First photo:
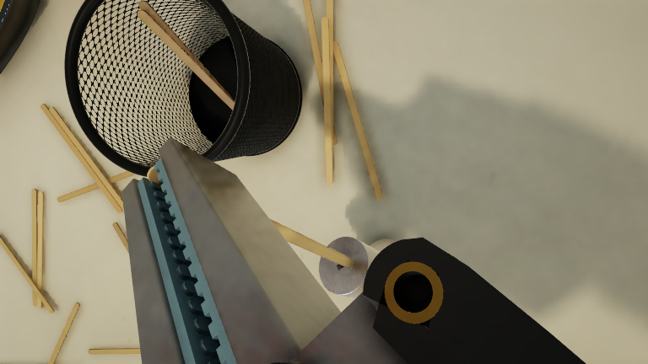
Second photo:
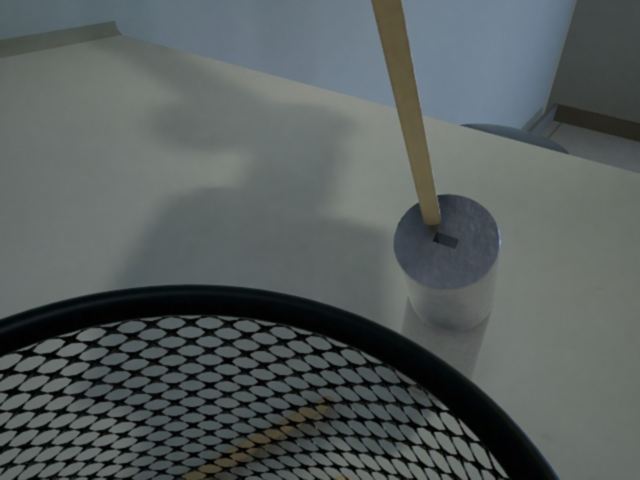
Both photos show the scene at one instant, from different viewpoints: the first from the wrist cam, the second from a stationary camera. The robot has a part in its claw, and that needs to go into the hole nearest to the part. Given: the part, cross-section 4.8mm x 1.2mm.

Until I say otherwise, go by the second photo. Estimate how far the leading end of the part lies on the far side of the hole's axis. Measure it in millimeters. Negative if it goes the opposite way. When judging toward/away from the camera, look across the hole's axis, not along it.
5.4
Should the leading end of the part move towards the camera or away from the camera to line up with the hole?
Towards
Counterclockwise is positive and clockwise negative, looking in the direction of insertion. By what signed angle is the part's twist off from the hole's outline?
+25.4°
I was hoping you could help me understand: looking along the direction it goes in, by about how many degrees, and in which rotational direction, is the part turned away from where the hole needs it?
25.4° counterclockwise
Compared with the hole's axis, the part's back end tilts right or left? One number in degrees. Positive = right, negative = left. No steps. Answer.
-1.2
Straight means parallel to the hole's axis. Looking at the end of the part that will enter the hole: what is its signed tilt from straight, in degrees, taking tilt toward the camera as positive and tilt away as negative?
2.1°
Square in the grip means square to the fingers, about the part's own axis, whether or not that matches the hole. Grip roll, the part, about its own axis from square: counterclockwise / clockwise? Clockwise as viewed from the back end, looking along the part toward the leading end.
Counterclockwise
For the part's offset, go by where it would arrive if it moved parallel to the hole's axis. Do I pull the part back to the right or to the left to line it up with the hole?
right
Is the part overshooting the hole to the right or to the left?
left
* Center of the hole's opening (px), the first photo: [342, 264]
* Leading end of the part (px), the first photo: [352, 264]
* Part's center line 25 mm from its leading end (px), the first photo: [325, 252]
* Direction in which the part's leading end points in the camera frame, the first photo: [0.52, 0.39, 0.76]
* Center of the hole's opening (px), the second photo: [445, 240]
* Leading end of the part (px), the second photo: [432, 223]
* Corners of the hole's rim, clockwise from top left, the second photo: [436, 231], [459, 239], [455, 249], [432, 241]
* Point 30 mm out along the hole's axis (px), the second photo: [439, 190]
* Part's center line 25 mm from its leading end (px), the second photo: [423, 178]
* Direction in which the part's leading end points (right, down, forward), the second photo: [0.25, 0.42, 0.87]
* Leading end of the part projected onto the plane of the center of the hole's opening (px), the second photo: [433, 224]
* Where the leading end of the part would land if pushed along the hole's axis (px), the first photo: [352, 264]
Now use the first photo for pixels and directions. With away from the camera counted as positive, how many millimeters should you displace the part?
5.8 mm
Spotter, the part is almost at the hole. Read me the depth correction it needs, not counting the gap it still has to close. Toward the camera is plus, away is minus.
-5.8 mm
